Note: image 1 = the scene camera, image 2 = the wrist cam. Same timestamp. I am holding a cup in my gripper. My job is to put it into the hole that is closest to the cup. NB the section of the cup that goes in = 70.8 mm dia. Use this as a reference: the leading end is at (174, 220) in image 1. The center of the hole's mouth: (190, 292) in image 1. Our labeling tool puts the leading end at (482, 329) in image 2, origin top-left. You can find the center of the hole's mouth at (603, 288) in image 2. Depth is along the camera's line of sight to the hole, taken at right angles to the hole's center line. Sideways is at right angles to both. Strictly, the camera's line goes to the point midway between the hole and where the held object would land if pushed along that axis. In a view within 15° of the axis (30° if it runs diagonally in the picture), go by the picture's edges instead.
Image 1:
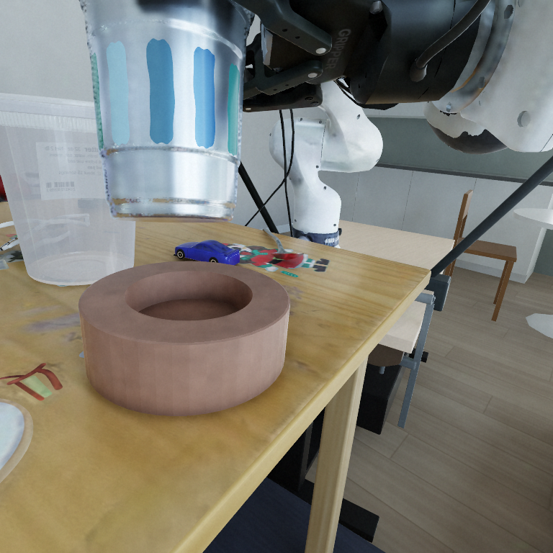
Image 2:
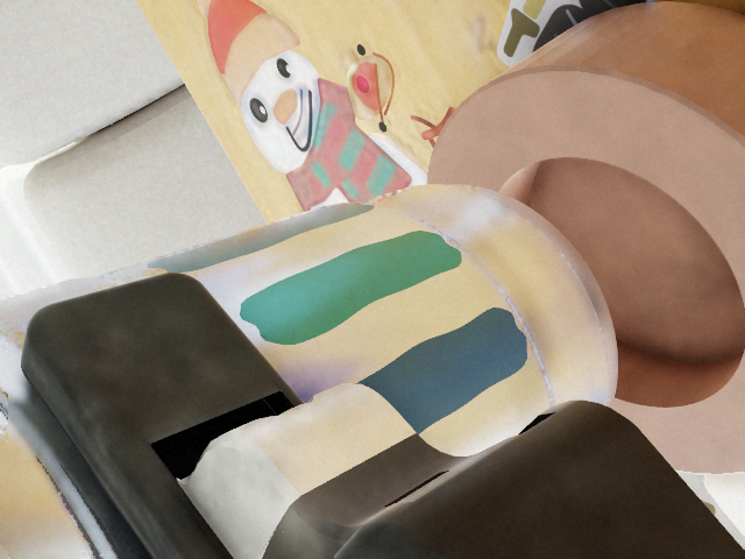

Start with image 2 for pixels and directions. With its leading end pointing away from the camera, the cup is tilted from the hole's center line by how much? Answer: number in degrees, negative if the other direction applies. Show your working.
If it were straight, the cup would be seen about 55° from end-on
It's seen about 42° from end-on
Its back end leans 55 - 42 = 13° nearer to the camera, so its leading end points further from the camera
Answer: 13
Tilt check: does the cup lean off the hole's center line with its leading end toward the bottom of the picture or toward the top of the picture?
Down
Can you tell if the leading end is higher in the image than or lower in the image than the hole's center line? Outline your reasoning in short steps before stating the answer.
Leading end at (482, 329), hole at (603, 288)
Gap along the axis ≈ 39.3 mm
Pushed straight in, it lands at (581, 240)
Its miss has a component of 50.3 px toward the top of the picture
Scale that way ≈ 4.15 px/mm
Offset = 50.3 / 4.15 = 12.1 mm
Answer: Higher
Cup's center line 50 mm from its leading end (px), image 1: (172, 128)
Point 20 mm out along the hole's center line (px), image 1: (190, 259)
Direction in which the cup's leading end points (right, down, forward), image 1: [0.00, 0.99, 0.10]
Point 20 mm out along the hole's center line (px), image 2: (557, 333)
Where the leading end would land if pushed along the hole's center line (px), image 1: (175, 285)
